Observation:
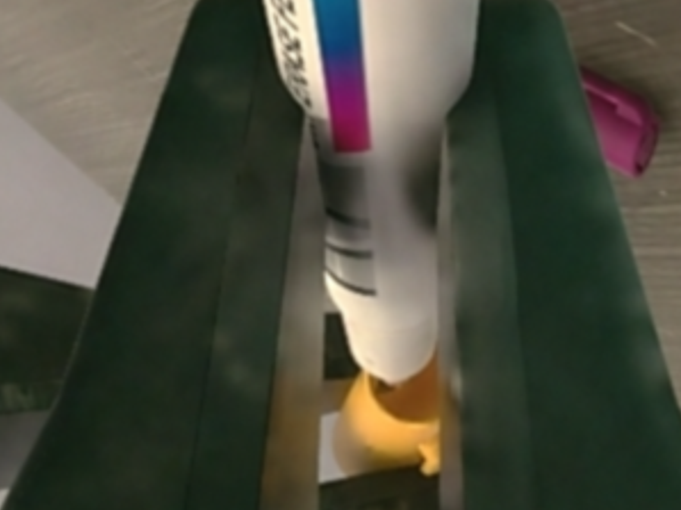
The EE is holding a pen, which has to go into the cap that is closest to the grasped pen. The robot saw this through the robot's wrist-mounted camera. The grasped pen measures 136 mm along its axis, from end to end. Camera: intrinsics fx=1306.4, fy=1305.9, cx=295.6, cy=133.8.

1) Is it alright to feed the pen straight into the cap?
No. Swing the pen's tail end 7.4° right, pivoting on its leading end. Shift the pen 2 mm right. Then slide it straight in.

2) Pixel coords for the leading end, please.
(395, 377)

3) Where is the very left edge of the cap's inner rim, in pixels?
(372, 376)

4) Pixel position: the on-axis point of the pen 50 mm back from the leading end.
(385, 209)

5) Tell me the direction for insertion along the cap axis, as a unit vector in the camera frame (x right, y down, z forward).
[-0.05, 0.39, 0.92]

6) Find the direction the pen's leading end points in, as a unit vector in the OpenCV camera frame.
[0.08, 0.40, 0.91]

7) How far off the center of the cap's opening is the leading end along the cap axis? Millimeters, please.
Can't tell exactly when looking along the axis: roughly 0 to 13 mm. A side view would help.

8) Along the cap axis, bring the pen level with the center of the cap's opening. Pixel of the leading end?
(393, 380)
